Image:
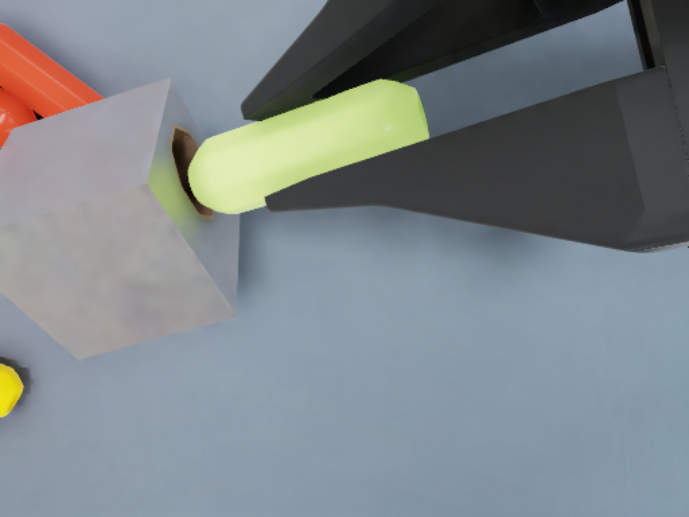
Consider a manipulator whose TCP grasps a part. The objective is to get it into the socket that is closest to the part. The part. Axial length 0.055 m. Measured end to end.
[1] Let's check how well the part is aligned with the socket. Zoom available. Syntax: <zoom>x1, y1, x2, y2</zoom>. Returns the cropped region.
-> <zoom>70, 50, 430, 410</zoom>
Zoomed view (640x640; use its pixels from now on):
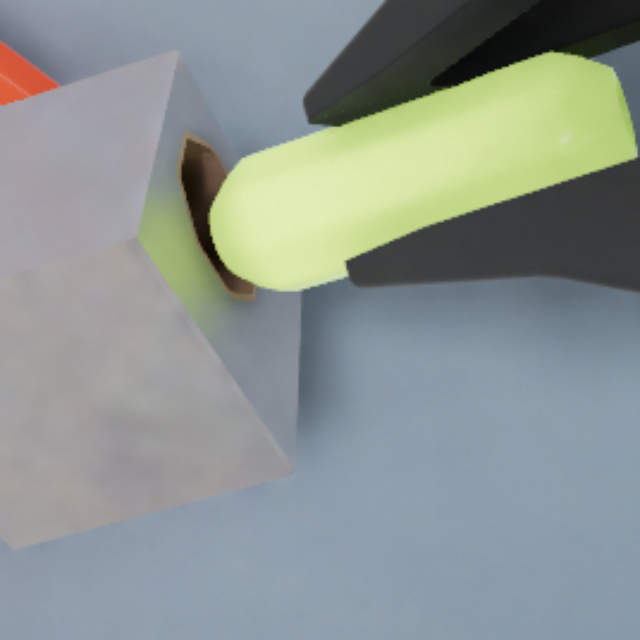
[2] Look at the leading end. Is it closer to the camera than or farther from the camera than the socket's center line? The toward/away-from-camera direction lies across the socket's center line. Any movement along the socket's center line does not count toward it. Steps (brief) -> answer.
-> Leading end at (232, 238), socket at (220, 218)
Gap along the axis ≈ 1.4 mm
Pushed straight in, it lands at (223, 241)
Its miss has a component of 5.3 px closer to the camera
Scale that way ≈ 2.43 px/mm
Offset = 5.3 / 2.43 = 2.2 mm
=> Closer
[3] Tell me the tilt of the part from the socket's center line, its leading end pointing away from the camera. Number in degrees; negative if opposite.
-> +10
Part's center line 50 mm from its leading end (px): (588, 125)
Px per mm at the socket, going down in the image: 7.5
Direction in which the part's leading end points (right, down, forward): [-0.93, 0.23, 0.29]
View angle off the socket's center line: 71°
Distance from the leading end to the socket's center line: 3.7 mm
